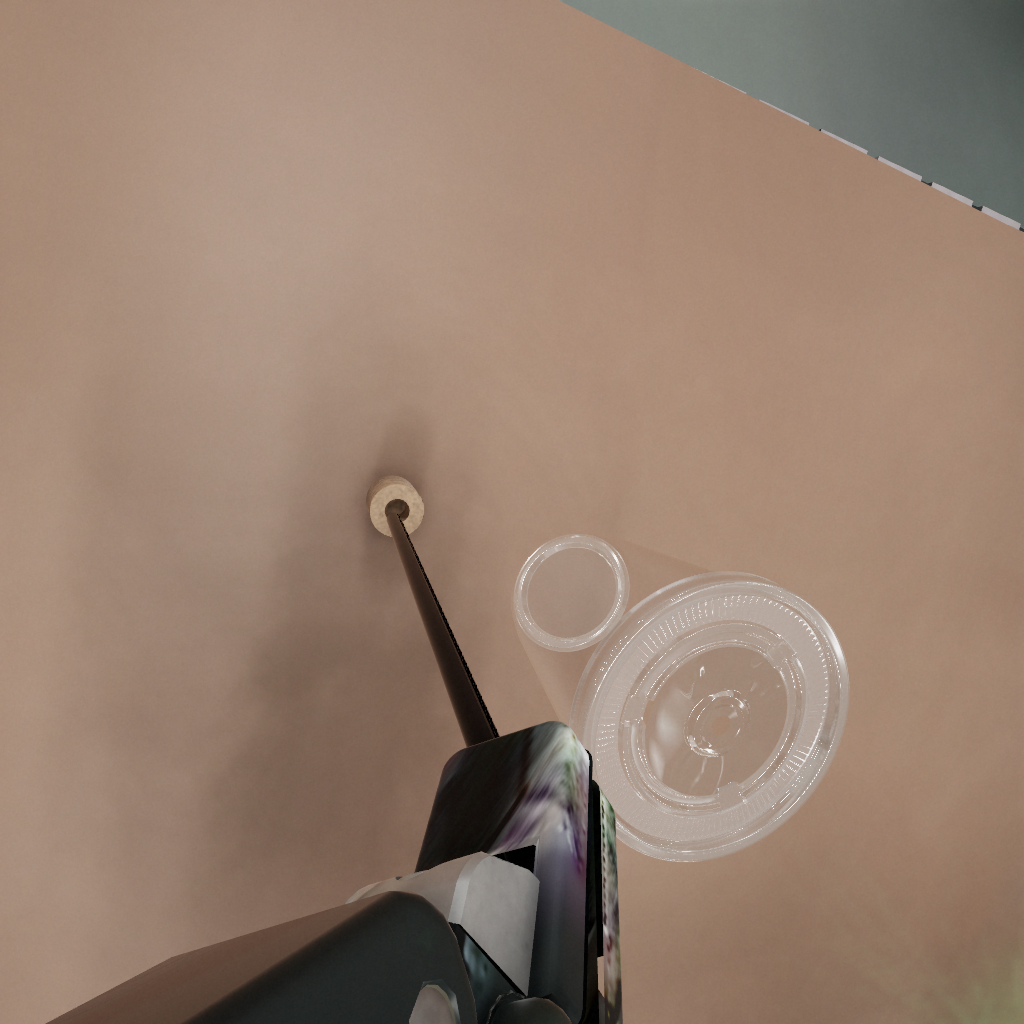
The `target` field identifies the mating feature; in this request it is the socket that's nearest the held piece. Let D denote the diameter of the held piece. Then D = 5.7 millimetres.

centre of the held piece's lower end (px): [393, 519]
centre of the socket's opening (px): [397, 511]
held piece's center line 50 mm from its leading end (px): [406, 551]
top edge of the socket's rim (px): [396, 498]
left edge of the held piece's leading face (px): [386, 519]
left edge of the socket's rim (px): [384, 511]
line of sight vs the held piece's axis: 13.7°
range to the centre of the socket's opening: 29.5 cm
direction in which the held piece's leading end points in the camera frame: [-0.26, -0.21, 0.94]
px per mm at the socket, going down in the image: 2.2
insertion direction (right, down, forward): [-0.27, -0.20, 0.94]
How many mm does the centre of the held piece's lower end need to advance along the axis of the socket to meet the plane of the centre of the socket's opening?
Hard to tell when looking along the axis: probably 4 to 34 mm. A look from the side would settle it.
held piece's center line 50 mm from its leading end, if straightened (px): [407, 550]
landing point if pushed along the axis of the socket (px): [388, 508]
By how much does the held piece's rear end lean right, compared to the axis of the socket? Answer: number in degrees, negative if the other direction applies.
-0.4
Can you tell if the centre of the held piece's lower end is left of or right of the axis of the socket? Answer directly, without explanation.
left
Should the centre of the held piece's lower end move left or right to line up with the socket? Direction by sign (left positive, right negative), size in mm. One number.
-4
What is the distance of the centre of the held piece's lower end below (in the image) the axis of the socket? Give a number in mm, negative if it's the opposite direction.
-1
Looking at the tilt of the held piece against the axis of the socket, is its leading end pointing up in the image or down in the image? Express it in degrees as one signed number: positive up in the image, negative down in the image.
0.6
